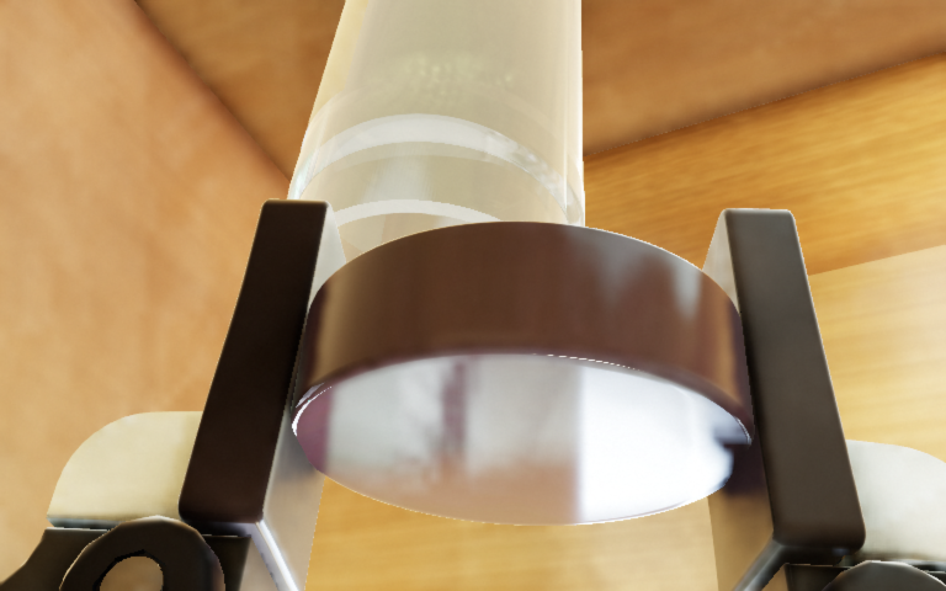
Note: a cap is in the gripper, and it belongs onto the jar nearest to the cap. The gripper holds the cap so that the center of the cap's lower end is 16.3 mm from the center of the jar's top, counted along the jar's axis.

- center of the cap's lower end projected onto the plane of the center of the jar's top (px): (524, 233)
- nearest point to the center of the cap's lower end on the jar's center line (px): (412, 413)
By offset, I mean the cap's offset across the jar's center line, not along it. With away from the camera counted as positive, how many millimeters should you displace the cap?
15.5 mm
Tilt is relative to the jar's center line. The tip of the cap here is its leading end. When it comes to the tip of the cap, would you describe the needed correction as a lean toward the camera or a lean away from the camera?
Away
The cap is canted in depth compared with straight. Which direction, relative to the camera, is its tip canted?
Toward the camera
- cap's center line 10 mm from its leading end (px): (518, 439)
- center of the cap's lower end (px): (520, 349)
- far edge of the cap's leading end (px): (503, 432)
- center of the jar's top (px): (425, 304)
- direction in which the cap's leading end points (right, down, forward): [0.06, -0.84, 0.54]
